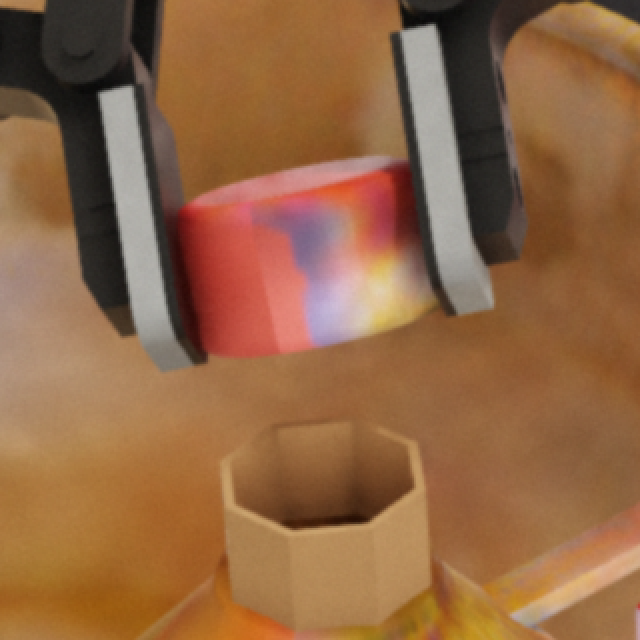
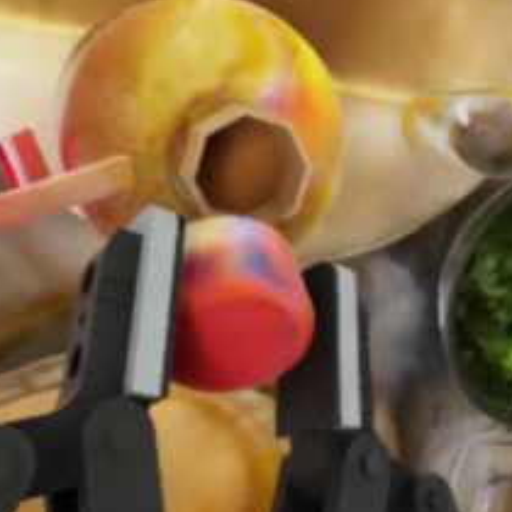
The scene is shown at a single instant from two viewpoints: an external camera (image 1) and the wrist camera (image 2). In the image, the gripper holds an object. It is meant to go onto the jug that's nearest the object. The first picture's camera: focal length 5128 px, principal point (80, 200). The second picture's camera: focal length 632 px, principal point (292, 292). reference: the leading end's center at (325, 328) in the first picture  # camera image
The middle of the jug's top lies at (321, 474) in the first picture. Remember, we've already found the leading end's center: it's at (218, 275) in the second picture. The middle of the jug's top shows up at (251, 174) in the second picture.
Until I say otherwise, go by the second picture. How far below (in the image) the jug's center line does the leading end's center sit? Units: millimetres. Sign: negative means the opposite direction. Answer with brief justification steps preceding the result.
Leading end at (218, 275), jug at (251, 174)
Gap along the axis ≈ 8.8 mm
Pushed straight on, it lands at (212, 265)
Its miss has a component of 88.7 px toward the bottom of the picture
Scale that way ≈ 4.1 px/mm
Offset = 88.7 / 4.1 = 21.6 mm
=> 21.6
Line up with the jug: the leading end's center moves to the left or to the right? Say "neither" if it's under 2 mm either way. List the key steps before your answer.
Leading end at (218, 275), jug at (251, 174)
Gap along the axis ≈ 8.8 mm
Pushed straight on, it lands at (212, 265)
Its miss has a component of 42.3 px to the left
Scale that way ≈ 4.11 px/mm
Offset = 42.3 / 4.11 = 10.3 mm
=> right
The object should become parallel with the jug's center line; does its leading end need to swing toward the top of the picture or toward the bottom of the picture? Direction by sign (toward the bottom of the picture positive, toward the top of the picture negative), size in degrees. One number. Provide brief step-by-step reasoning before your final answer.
Leading end at (218, 275)
20 mm back along its center line: (233, 339)
If it were straight, that would be at (235, 302)
The difference has a component of 40.0 px toward the bottom of the picture
At about 4.54 px/mm, that's 40.0 / 4.54 = 8.8 mm
Its back end leans asin(8.8 / 20) = 26° that way, so its leading end points toward the top of the picture
=> 26
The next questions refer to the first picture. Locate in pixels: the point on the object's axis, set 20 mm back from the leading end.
(296, 193)
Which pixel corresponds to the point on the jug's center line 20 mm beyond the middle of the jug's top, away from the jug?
(314, 355)
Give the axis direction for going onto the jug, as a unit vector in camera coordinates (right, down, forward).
[0.08, 0.85, 0.52]
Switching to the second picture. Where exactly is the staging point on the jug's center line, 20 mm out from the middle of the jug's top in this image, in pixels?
(272, 186)
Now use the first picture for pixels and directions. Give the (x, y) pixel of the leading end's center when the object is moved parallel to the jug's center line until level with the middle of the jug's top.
(328, 379)
